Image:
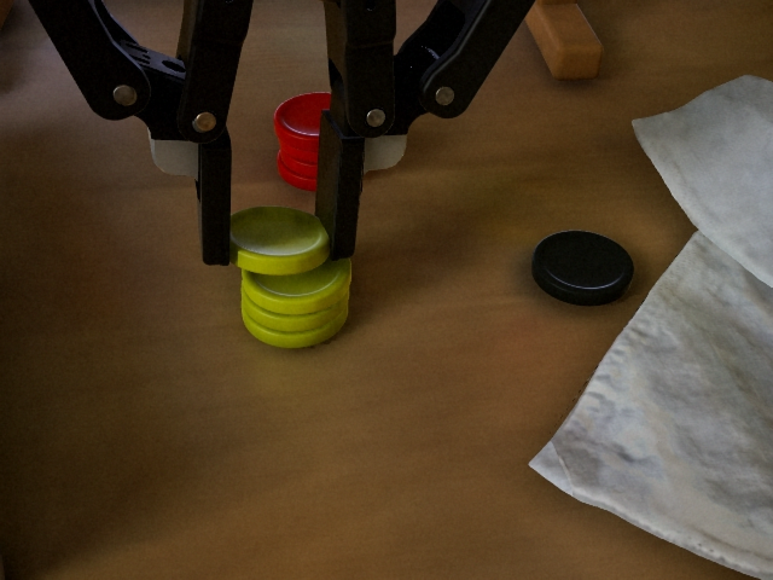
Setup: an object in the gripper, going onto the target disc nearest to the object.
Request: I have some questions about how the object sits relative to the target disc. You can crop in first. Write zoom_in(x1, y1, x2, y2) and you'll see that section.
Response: zoom_in(140, 180, 380, 420)
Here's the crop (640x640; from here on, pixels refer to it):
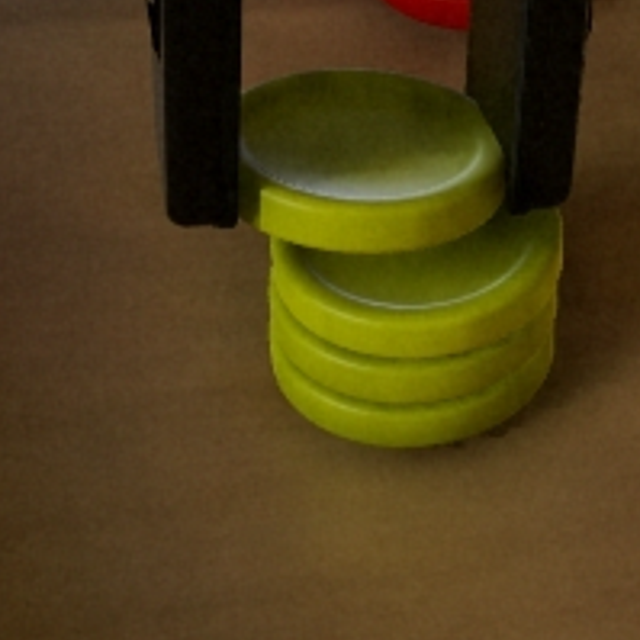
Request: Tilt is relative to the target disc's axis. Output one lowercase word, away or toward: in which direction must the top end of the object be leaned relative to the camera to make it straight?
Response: toward
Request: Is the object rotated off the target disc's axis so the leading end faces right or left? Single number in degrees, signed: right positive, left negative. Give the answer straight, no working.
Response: -7
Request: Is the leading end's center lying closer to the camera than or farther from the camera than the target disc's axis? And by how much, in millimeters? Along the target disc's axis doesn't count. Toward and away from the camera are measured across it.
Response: Farther, 1.3 mm
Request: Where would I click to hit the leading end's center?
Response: [359, 180]
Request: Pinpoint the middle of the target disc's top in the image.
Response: [416, 225]
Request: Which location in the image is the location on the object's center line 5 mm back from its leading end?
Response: [361, 139]
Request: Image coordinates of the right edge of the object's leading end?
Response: [506, 183]
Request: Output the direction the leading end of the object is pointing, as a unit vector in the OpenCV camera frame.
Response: [-0.11, 0.84, 0.53]
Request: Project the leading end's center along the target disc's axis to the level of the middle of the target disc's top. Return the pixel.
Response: [363, 222]
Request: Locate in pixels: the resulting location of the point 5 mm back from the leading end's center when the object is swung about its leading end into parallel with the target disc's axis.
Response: [355, 143]
